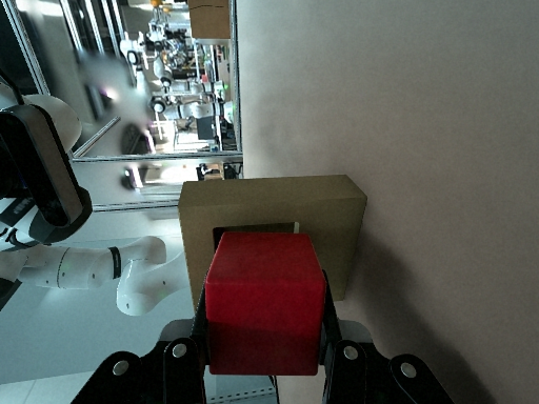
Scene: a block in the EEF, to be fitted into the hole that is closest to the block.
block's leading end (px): (265, 269)
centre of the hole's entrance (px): (256, 258)
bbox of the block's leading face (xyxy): [223, 230, 308, 305]
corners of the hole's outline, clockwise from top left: (211, 227), (299, 221), (293, 283), (217, 291)
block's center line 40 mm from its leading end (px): (264, 316)
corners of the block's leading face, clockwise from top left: (223, 230), (308, 232), (303, 305), (224, 304)
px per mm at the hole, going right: 1.6
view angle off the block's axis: 30 degrees
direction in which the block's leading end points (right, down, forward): [-0.01, -0.29, 0.96]
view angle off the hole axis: 42 degrees
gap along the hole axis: 12.9 mm
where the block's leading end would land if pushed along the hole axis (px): (262, 255)
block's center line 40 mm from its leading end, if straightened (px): (277, 331)
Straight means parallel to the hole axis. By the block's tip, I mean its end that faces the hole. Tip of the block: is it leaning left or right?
Right.
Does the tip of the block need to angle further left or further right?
Further left
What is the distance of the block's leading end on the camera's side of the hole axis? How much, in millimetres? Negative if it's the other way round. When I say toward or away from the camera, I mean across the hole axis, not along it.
1.7
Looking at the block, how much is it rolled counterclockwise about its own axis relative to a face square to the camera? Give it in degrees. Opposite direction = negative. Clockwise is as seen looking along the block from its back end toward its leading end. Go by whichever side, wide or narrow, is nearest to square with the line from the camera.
-1
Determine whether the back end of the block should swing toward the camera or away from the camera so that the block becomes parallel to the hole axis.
away
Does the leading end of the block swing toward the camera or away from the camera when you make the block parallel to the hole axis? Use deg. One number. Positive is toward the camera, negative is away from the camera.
15
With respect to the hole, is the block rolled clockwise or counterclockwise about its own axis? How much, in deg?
clockwise, 1 degree
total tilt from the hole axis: 16 degrees
